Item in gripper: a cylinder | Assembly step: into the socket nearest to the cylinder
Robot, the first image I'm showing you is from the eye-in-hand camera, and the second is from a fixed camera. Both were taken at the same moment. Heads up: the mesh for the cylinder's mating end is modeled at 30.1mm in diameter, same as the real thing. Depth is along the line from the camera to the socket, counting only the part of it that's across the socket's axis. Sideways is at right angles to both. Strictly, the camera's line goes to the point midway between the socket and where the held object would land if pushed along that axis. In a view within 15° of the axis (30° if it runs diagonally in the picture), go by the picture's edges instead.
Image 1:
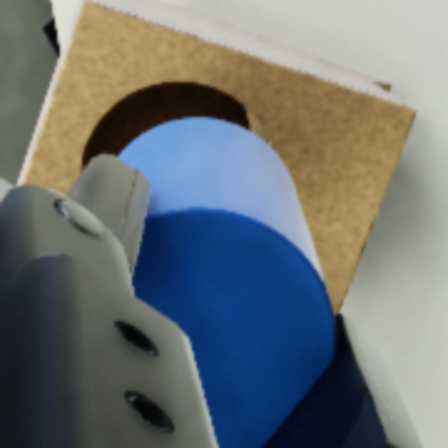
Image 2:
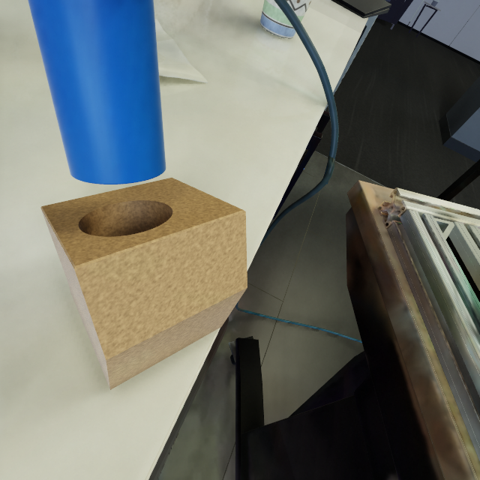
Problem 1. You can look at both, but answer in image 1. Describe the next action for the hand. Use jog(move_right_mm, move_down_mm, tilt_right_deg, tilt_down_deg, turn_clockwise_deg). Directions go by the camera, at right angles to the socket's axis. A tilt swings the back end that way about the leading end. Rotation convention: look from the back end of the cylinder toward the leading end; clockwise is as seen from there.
jog(-2.0, -2.6, 5, -1, 0)
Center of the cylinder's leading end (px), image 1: (197,213)
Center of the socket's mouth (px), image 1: (177,175)
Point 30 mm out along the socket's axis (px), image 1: (193,219)
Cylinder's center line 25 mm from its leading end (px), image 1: (198,259)
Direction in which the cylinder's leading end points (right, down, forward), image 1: [0.10, -0.19, 0.98]
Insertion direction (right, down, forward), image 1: [0.02, -0.18, 0.98]
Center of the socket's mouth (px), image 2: (127,216)
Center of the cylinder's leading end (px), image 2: (120,169)
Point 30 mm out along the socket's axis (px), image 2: (106,125)
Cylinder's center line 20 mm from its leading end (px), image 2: (110,104)
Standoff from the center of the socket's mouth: 15.6 mm
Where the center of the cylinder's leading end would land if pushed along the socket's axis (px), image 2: (129,212)
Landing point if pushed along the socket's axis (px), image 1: (189,191)
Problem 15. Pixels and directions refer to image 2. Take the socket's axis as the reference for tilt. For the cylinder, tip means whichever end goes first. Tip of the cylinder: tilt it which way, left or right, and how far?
3° to the right
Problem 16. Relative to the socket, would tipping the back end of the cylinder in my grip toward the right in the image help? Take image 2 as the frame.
No
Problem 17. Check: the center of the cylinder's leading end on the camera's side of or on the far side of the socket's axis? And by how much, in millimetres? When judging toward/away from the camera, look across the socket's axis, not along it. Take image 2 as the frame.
3.1 mm to the far side
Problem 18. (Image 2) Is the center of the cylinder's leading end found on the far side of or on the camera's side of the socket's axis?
Far side
